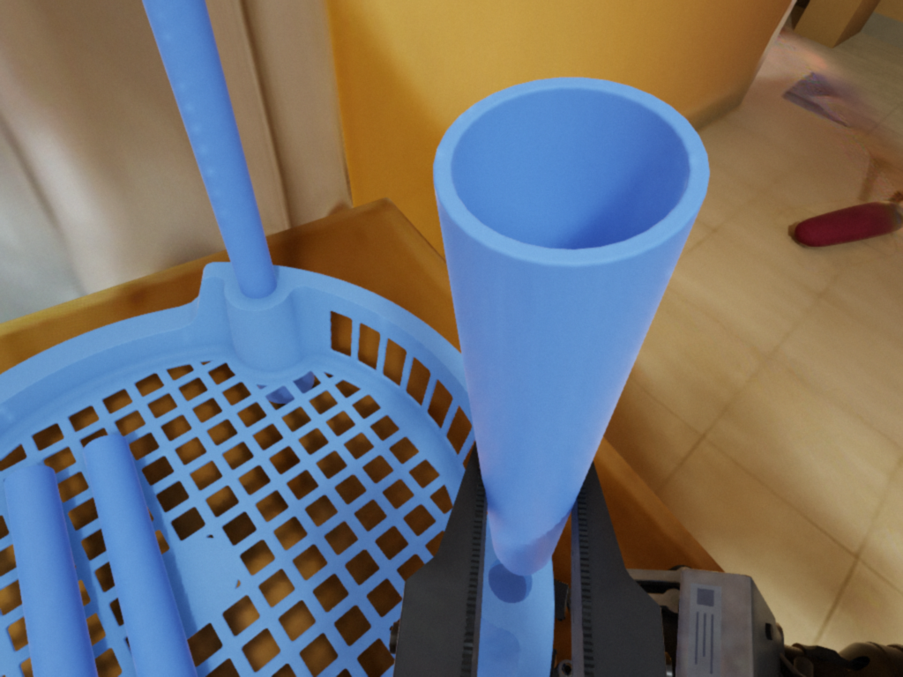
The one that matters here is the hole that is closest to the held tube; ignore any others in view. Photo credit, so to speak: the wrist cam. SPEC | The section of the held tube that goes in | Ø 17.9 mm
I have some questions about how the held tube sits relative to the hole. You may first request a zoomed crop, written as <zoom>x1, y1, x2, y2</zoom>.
<zoom>430, 470, 610, 650</zoom>
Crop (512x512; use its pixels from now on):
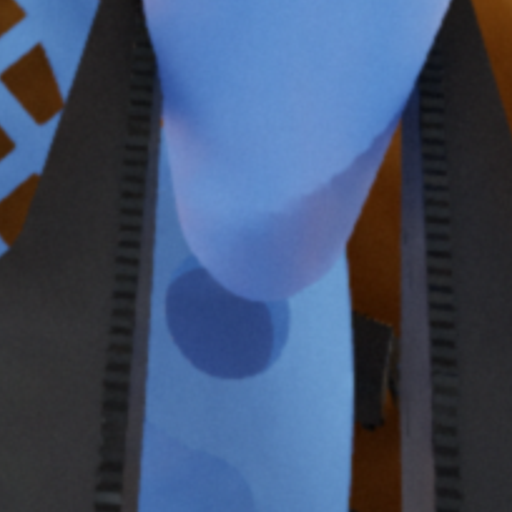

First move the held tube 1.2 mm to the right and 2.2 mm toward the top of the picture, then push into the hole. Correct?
No. That move goes the wrong way. Swing the held tube's top 10° to the right and 7° toward the top of the picture, pivoting on its leading end. Shift the held tube 1.2 mm to the right and 2.2 mm toward the bottom of the picture. Then push it straight in.

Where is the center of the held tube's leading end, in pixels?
x=261, y=228

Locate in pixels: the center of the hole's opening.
x=227, y=310

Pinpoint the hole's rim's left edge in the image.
x=165, y=309

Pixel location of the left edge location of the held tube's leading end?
x=193, y=229

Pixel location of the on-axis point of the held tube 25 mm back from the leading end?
x=265, y=193

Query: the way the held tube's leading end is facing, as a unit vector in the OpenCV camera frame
[0.10, 0.51, 0.85]

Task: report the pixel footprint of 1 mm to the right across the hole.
6.6

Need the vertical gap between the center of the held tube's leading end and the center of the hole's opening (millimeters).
33.6 mm

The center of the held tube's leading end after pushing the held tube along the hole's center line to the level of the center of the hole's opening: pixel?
x=218, y=294
